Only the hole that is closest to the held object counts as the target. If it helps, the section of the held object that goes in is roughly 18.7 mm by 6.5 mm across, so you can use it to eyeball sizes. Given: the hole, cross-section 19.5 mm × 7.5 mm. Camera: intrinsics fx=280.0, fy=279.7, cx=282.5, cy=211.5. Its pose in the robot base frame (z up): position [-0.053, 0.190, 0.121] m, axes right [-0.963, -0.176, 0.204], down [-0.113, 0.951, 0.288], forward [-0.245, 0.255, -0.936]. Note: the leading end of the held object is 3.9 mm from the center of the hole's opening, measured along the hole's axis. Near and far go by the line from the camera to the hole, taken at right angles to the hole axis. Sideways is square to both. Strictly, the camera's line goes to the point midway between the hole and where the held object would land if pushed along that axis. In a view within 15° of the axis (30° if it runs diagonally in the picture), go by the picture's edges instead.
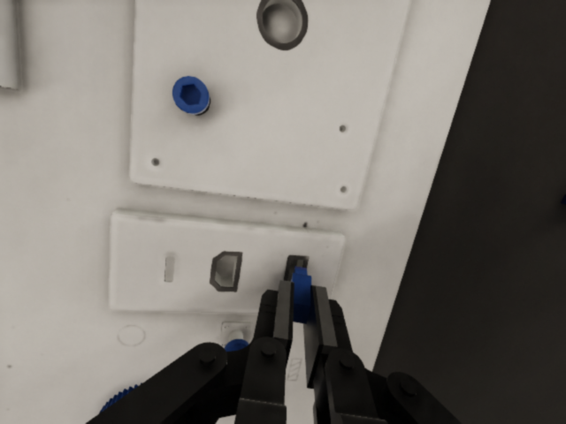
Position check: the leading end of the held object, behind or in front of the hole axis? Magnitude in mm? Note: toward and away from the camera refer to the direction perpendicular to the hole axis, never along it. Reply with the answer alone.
behind, 2.1 mm
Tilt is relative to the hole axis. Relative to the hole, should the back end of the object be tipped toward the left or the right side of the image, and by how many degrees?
Toward the right side, 12 degrees
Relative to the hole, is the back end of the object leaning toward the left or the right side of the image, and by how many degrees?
Toward the left side, 12 degrees
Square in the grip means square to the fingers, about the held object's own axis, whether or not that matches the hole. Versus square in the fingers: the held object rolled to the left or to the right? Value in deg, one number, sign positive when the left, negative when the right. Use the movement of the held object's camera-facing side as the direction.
0
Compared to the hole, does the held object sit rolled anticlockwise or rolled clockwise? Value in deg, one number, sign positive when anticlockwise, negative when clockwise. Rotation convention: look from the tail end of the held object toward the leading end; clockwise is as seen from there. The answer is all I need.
+1
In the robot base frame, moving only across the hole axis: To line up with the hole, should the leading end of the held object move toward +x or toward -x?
+x
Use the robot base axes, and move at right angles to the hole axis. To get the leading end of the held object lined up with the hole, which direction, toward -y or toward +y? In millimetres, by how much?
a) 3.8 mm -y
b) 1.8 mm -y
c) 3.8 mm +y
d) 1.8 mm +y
b
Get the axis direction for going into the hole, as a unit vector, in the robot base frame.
[0.00, 0.00, -1.00]
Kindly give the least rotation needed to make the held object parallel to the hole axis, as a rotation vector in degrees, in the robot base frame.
[2, -13, 0]
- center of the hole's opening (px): (294, 275)
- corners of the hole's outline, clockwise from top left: (291, 258), (304, 259), (297, 291), (285, 290)
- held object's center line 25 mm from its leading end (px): (299, 311)
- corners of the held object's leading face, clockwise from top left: (294, 266), (306, 268), (300, 297), (288, 296)
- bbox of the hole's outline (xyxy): [285, 258, 304, 291]
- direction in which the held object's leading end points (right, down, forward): [0.02, -0.30, 0.96]
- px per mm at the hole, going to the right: 1.8
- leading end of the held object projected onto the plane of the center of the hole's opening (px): (295, 278)
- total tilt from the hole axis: 13°
